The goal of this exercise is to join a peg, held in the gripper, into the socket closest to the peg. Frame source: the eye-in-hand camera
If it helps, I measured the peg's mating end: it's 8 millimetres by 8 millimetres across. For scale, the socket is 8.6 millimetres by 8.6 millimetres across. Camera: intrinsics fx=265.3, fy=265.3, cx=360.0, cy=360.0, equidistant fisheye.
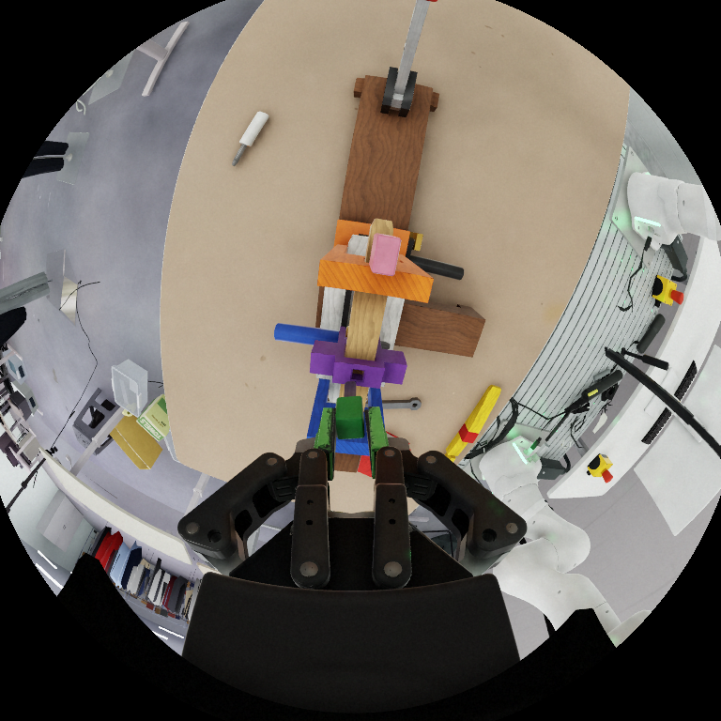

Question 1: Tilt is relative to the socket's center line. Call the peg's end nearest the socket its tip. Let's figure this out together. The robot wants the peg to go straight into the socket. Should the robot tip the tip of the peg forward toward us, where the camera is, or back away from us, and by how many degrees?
Forward toward us, 5 degrees.
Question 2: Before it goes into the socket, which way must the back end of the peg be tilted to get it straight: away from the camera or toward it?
The back end must be tilted 5° away from the camera.
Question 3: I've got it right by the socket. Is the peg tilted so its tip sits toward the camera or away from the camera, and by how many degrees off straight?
Tip away from the camera, 5°
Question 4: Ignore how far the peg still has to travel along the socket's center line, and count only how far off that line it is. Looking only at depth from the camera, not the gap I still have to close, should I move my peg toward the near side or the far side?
Toward the near side.
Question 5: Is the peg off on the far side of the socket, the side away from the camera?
Yes
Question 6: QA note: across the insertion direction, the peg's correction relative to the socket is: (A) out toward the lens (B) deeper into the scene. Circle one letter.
A
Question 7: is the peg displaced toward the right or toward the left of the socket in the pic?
toward the left
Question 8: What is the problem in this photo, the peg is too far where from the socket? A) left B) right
A
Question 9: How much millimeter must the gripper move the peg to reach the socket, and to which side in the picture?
5 mm to the right
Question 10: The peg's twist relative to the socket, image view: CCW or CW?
CCW
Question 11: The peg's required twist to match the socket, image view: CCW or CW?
CW
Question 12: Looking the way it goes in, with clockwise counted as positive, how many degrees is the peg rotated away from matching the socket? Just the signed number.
-13
